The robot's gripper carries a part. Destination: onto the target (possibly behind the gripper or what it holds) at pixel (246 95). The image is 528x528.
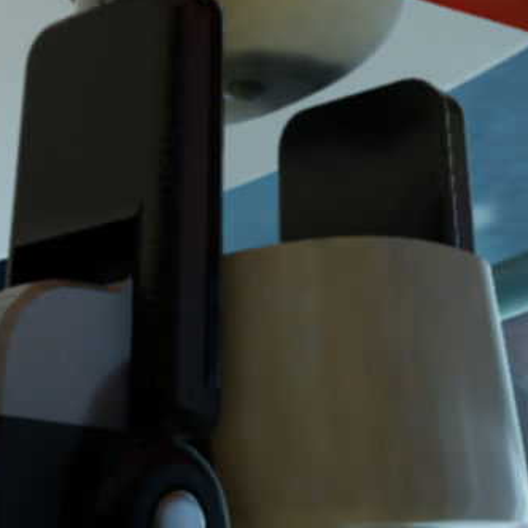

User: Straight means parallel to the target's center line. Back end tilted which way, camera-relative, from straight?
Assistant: Away from the camera.
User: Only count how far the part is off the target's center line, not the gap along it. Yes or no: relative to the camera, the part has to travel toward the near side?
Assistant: No
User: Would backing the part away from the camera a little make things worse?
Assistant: No
